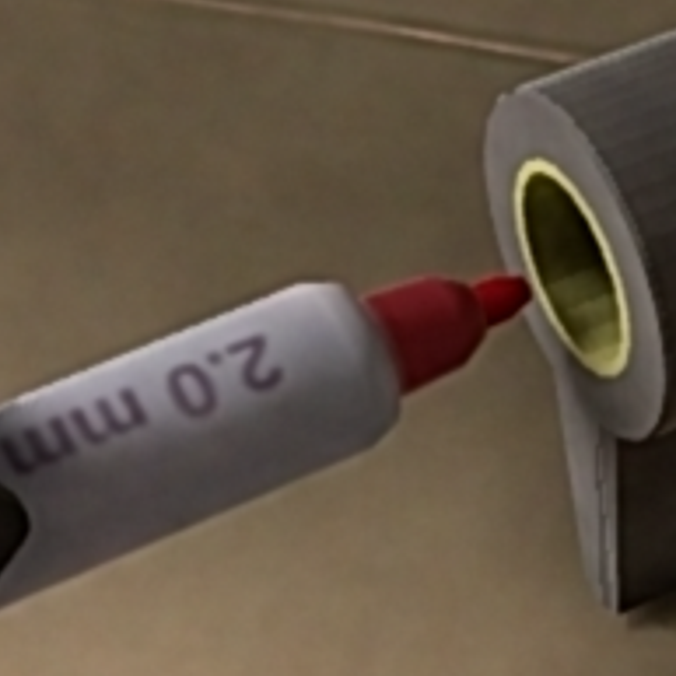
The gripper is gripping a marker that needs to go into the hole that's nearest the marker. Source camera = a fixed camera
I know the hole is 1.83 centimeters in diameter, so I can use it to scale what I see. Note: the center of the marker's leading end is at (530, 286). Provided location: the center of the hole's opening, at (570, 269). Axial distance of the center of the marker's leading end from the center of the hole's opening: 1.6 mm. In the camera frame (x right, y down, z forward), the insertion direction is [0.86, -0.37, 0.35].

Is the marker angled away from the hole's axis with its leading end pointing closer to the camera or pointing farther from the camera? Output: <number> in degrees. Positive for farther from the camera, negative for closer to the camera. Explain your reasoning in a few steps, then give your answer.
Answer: Leading end at (530, 286)
30 mm back along its center line: (231, 411)
If it were straight, that would be at (229, 404)
The difference has a component of 0.7 px farther from the camera
At about 2.44 px/mm, that's 0.7 / 2.44 = 0.3 mm
Its back end leans asin(0.3 / 30) = 1° that way, so its leading end points closer to the camera
So: -1
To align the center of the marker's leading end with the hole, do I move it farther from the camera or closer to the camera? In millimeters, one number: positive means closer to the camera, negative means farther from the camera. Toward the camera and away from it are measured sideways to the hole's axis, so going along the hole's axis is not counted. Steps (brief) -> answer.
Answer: Leading end at (530, 286), hole at (570, 269)
Gap along the axis ≈ 1.6 mm
Pushed straight in, it lands at (545, 280)
Its miss has a component of 27.4 px farther from the camera
Scale that way ≈ 3.8 px/mm
Offset = 27.4 / 3.8 = 7.2 mm
So: 7.2
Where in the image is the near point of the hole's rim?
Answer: (605, 255)
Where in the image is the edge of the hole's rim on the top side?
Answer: (532, 171)
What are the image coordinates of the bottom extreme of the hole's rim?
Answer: (608, 365)
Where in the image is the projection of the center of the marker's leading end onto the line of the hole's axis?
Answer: (555, 275)
